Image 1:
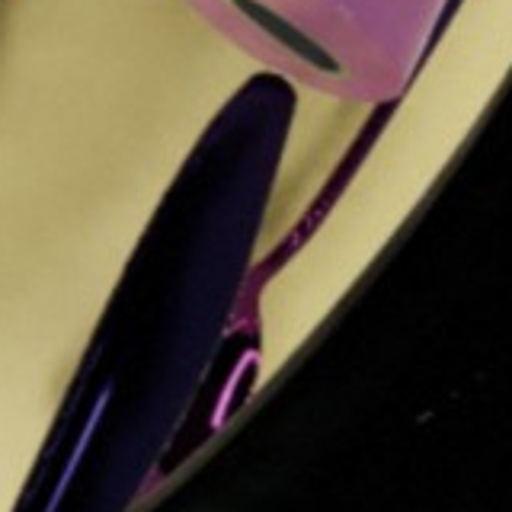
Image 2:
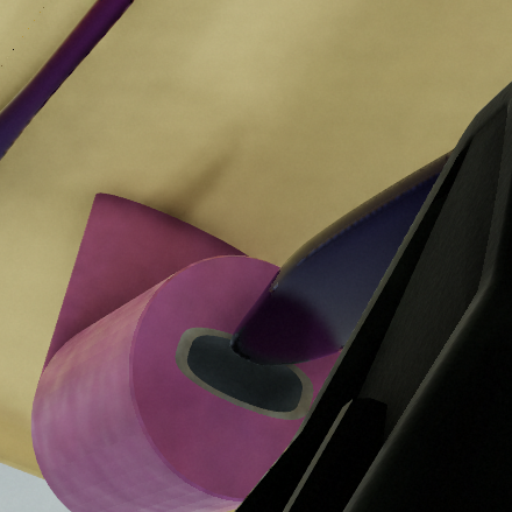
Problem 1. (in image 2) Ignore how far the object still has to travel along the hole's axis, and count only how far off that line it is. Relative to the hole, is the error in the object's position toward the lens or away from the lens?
Toward the lens
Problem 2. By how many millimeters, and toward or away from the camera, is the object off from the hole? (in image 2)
0.9 mm toward the camera.
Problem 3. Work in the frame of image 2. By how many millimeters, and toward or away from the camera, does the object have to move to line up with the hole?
0.9 mm away from the camera.
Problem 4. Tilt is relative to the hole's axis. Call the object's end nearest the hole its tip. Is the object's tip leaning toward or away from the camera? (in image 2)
It's leaning away from the camera.
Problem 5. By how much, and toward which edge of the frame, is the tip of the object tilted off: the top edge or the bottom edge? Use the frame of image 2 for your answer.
3° toward the bottom edge
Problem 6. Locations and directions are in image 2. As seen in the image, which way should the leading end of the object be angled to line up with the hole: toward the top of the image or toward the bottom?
top
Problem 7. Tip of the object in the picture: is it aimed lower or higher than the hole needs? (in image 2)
lower
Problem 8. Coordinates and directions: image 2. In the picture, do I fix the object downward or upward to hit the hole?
Fix it downward in the picture.
